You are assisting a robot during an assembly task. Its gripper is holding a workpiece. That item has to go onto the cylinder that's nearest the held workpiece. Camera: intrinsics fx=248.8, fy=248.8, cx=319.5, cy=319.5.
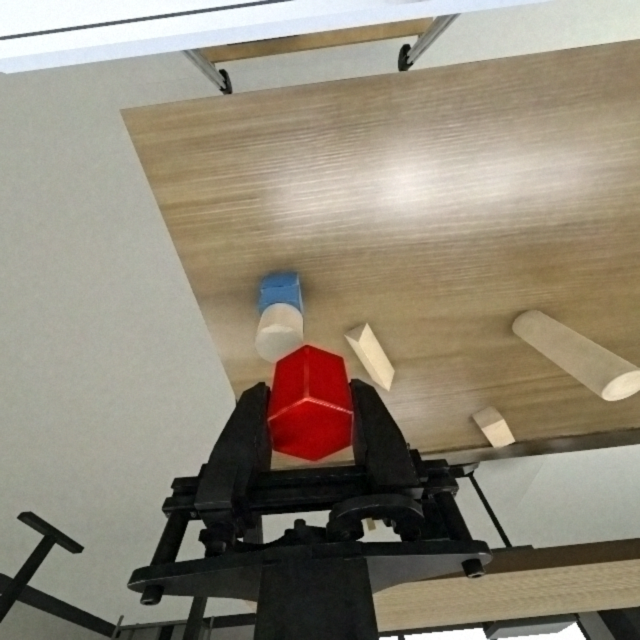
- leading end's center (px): [310, 374]
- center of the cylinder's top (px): [278, 345]
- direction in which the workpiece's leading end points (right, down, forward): [-0.04, -0.46, 0.89]
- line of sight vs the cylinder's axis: 36°
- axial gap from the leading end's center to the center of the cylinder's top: 14 mm
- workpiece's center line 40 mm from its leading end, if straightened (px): [311, 435]
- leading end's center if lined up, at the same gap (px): [275, 359]
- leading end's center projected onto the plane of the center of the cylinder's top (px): [310, 358]

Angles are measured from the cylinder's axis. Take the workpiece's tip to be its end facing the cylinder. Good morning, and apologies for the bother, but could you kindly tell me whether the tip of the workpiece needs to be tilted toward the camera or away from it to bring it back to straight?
Toward

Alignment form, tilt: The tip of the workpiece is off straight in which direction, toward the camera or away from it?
The tip is off straight by 2° away from the camera.

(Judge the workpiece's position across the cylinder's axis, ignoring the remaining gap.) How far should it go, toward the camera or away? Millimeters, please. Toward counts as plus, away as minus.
+9 mm
